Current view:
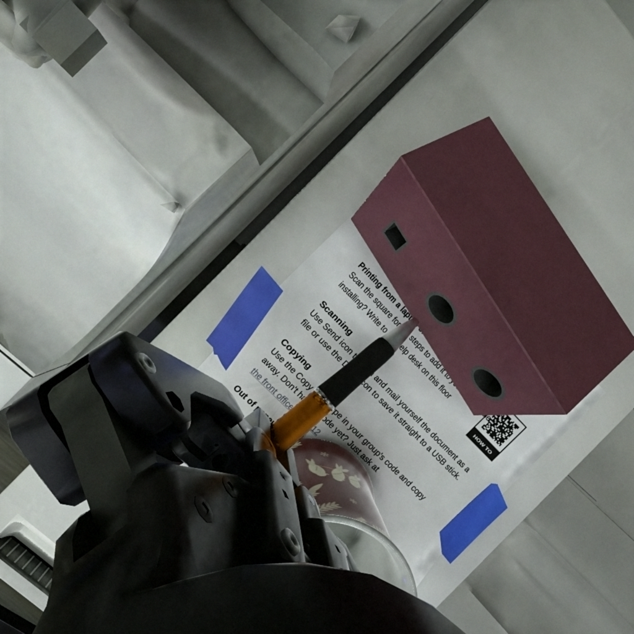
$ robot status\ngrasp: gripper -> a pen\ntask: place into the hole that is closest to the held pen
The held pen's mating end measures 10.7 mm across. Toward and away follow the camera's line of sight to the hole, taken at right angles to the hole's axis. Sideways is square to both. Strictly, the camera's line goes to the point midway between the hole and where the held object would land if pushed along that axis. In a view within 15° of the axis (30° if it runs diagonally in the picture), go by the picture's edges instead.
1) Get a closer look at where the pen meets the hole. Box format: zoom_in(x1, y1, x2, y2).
zoom_in(340, 240, 490, 390)
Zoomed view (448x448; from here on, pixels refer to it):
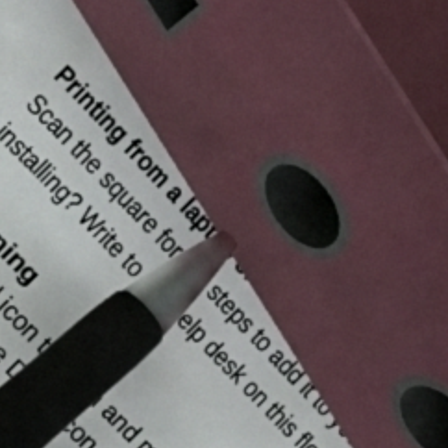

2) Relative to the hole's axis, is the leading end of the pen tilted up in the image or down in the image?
Up

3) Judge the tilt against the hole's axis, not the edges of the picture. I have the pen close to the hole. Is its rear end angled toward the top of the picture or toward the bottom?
Bottom

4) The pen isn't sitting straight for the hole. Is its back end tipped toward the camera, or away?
Away

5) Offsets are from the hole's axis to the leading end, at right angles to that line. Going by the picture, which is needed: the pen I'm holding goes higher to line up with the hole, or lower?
lower
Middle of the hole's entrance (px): (301, 206)
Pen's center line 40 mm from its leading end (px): (32, 407)
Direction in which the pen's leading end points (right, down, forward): [0.77, -0.62, 0.18]
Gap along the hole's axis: 14.5 mm
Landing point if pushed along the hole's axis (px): (295, 195)
